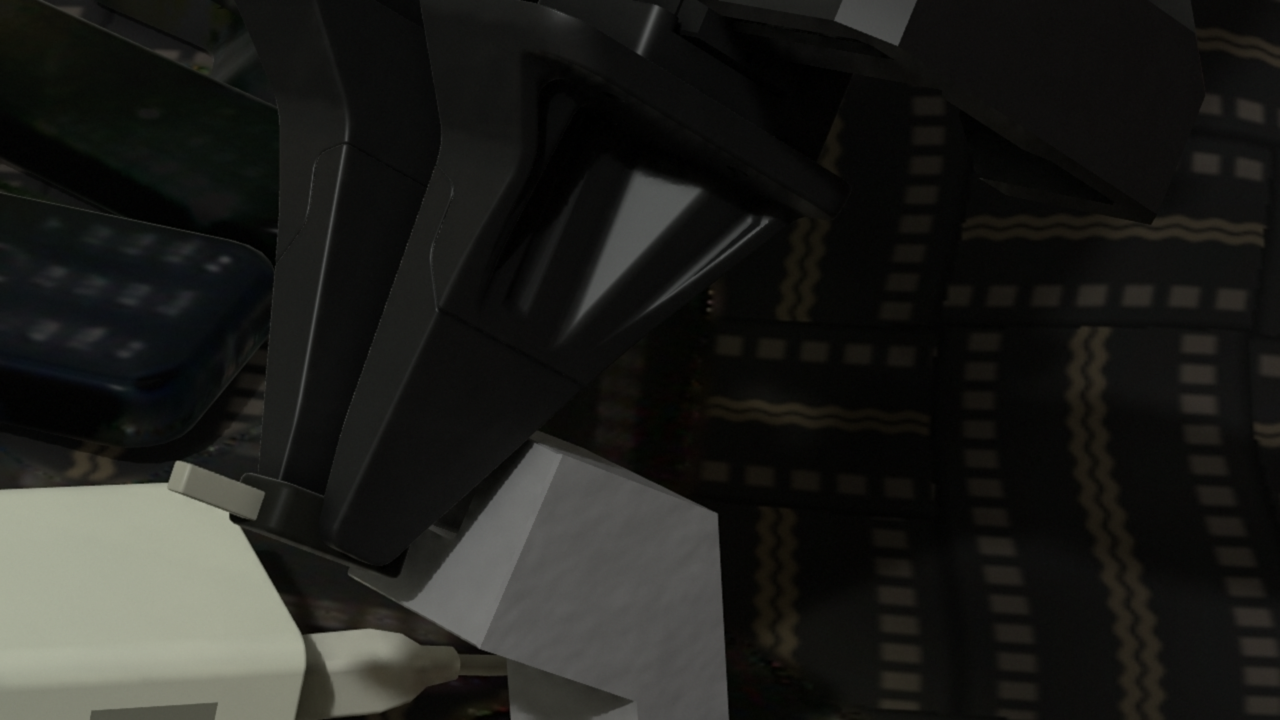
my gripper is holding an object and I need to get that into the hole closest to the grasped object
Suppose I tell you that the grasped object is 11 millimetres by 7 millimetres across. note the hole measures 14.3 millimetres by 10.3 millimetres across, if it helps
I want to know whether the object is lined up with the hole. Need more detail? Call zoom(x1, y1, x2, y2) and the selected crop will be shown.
zoom(120, 240, 600, 720)
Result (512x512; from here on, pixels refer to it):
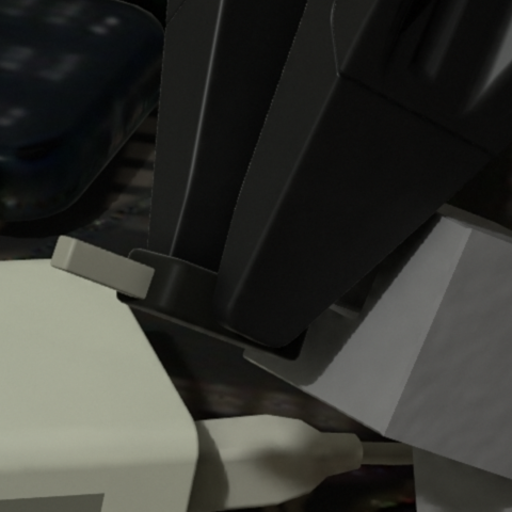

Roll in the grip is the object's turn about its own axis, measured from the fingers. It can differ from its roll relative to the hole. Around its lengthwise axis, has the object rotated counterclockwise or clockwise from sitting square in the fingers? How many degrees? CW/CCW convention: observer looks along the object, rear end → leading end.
counterclockwise, 2°

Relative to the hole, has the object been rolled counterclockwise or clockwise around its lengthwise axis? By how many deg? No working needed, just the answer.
counterclockwise, 8°

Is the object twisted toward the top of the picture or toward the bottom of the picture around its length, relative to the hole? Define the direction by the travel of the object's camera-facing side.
up

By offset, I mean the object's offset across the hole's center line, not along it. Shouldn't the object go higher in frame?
Yes

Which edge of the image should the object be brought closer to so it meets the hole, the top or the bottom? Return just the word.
top

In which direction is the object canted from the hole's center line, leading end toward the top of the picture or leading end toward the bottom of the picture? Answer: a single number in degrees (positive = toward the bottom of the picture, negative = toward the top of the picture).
+1

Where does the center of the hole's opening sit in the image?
(340, 267)

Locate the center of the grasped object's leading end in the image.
(285, 331)

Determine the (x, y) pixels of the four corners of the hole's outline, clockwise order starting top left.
(324, 214), (388, 246), (356, 322), (292, 288)

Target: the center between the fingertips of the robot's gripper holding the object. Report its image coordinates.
(222, 328)

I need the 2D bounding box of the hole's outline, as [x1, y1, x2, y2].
[292, 214, 388, 322]

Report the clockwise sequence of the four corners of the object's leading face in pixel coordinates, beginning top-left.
(268, 298), (321, 312), (303, 365), (250, 350)

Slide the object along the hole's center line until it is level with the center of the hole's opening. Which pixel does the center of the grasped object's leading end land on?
(321, 344)

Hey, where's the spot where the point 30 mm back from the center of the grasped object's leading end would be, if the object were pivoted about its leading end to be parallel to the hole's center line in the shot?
(103, 268)
